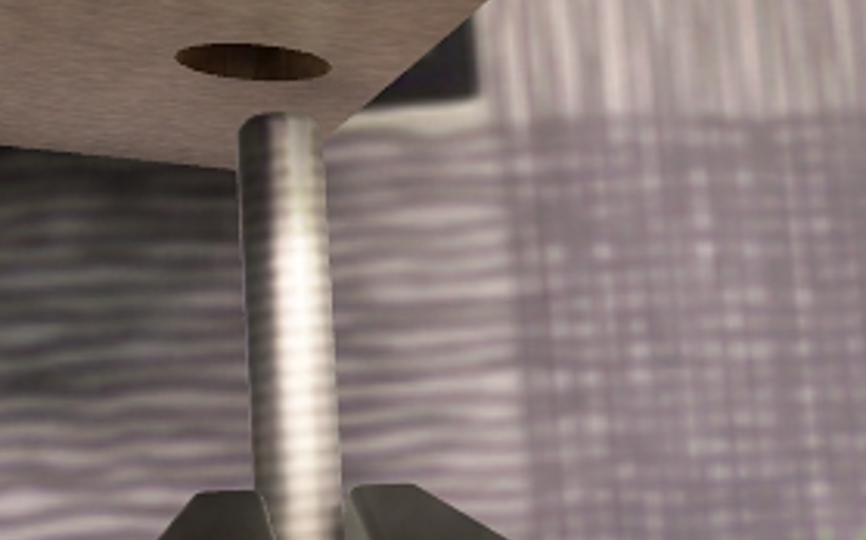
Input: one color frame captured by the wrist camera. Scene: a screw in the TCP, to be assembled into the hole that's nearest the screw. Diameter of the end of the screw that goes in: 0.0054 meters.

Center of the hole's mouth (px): x=252, y=63
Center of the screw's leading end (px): x=277, y=119
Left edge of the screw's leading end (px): x=234, y=121
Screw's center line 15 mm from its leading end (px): x=290, y=352
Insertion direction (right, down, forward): [0.09, -0.99, 0.11]
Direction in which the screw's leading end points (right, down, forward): [-0.04, -0.99, 0.14]
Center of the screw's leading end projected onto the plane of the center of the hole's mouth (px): x=280, y=83

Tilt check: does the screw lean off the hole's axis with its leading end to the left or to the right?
Left

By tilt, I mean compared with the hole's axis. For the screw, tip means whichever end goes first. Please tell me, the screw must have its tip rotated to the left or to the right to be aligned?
To the right.

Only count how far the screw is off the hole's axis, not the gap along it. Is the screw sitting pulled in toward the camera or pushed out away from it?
Pushed out away from the camera, 5.0 mm.

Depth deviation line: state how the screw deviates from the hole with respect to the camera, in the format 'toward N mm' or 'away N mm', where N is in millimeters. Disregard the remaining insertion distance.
away 5.0 mm

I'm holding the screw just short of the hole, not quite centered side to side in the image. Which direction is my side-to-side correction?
Leftward.
